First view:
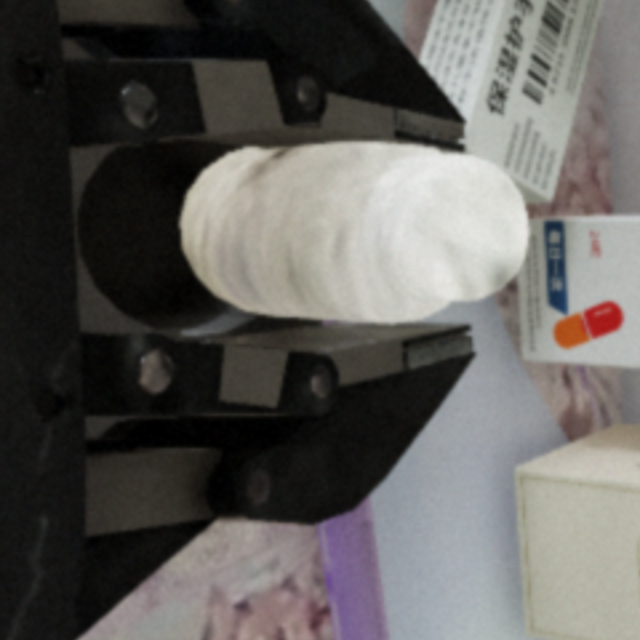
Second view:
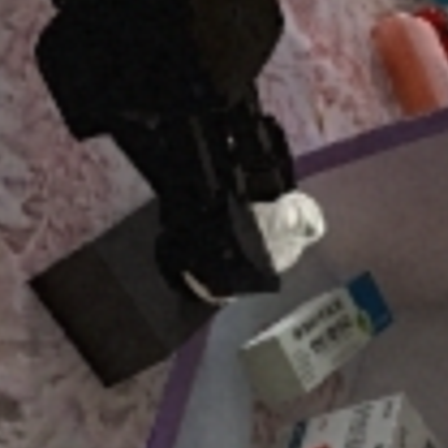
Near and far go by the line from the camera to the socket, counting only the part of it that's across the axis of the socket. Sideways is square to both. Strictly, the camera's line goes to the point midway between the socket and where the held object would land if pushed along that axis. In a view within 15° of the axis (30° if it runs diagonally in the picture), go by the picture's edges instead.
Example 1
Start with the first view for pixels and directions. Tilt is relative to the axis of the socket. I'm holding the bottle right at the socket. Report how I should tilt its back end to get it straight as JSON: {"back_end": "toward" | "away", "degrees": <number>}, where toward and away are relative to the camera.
{"back_end": "away", "degrees": 5}

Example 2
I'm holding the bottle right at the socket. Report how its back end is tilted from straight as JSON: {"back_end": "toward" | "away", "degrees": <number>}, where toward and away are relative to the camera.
{"back_end": "toward", "degrees": 5}

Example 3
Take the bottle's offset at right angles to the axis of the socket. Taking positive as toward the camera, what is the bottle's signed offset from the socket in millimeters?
-9.5 mm

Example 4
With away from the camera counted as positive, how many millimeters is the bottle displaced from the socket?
9.5 mm
